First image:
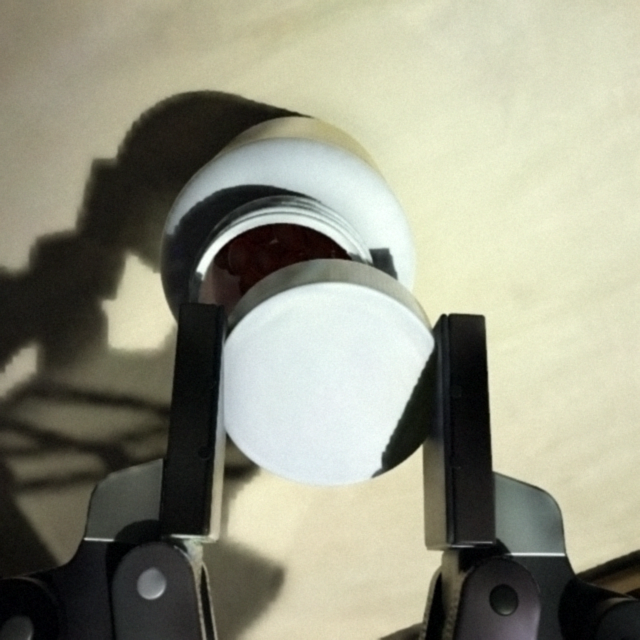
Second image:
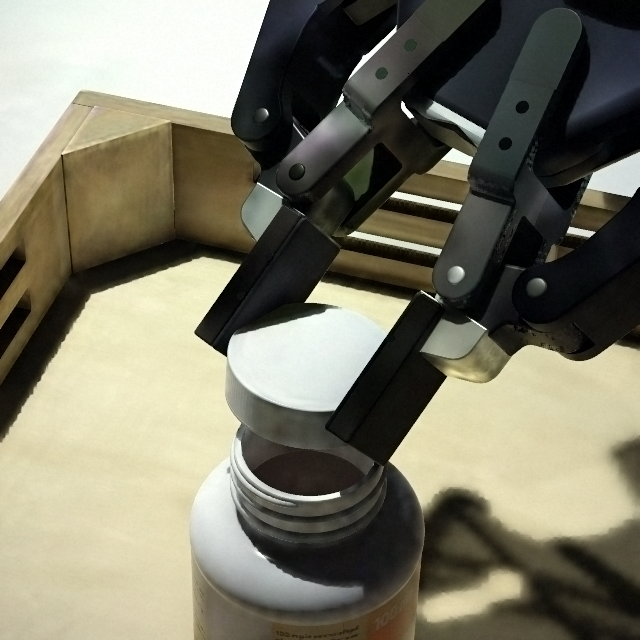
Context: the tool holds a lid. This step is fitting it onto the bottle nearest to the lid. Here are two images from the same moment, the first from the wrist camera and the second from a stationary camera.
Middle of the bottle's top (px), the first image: (282, 304)
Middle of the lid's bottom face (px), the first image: (328, 361)
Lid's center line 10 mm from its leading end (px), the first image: (329, 387)
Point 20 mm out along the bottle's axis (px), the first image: (277, 342)
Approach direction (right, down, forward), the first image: [-0.01, -0.32, 0.95]
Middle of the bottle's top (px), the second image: (309, 445)
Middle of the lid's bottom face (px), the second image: (310, 392)
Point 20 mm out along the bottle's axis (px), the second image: (311, 382)
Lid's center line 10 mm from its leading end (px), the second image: (313, 359)
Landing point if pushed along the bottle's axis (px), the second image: (310, 407)
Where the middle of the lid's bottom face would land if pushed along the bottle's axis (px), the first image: (327, 351)
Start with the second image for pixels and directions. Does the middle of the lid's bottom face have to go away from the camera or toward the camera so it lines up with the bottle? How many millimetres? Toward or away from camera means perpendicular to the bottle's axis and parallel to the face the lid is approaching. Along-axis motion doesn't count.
12.6 mm toward
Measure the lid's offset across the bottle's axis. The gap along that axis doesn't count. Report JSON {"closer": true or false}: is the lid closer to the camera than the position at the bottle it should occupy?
{"closer": false}
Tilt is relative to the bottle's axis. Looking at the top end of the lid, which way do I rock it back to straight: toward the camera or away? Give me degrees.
Toward the camera, 3.9°
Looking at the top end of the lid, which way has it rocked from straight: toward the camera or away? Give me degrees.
Away from the camera, 3.9°
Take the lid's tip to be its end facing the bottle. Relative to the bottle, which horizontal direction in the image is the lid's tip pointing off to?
Left
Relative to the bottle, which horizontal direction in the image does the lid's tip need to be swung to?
Right
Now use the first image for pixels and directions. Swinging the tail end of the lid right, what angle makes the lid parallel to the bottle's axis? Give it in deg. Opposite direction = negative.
-0.8
